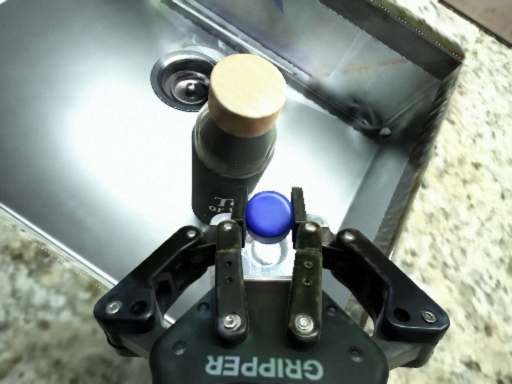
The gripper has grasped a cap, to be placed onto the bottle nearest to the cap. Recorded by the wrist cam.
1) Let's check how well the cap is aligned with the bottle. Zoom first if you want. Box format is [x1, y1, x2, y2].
[200, 160, 330, 290]
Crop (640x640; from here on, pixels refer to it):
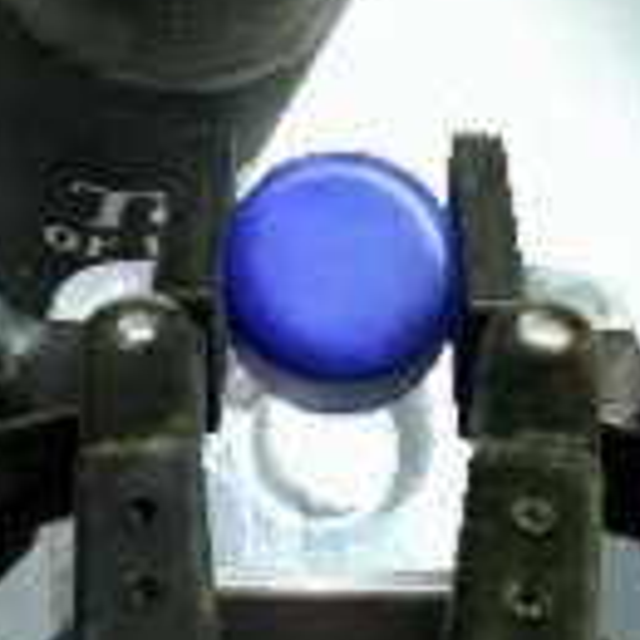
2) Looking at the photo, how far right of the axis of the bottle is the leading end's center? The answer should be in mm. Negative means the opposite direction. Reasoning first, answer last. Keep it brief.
Leading end at x=338, y=303, bottle at x=348, y=425
Gap along the axis ≈ 5.9 mm
Pushed straight on, it lands at x=327, y=314
Its miss has a component of 18.9 px left
Scale that way ≈ 7.02 px/mm
Offset = 18.9 / 7.02 = 2.7 mm
Final answer: -2.7
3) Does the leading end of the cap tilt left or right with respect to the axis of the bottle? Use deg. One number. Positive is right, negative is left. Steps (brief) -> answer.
Leading end at x=338, y=303
20 mm back along its center line: x=338, y=260
If it were straight, that would be at x=378, y=264
The difference has a component of 38.5 px left
At about 7.86 px/mm, that's 38.5 / 7.86 = 4.9 mm
Its tail end leans asin(4.9 / 20) = 14° that way, so its leading end points right
Final answer: +14
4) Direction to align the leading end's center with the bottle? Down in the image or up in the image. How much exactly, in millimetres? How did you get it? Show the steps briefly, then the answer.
Leading end at x=338, y=303, bottle at x=348, y=425
Gap along the axis ≈ 5.9 mm
Pushed straight on, it lands at x=327, y=314
Its miss has a component of 110.4 px up in the image
Scale that way ≈ 7.15 px/mm
Offset = 110.4 / 7.15 = 15.4 mm
Final answer: 15.4 mm down
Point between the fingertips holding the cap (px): x=339, y=190
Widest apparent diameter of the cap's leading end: 229 px
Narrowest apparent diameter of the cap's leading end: 221 px
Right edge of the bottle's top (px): x=437, y=428
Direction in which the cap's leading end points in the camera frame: [0.04, 0.36, 0.93]
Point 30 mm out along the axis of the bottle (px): x=413, y=383
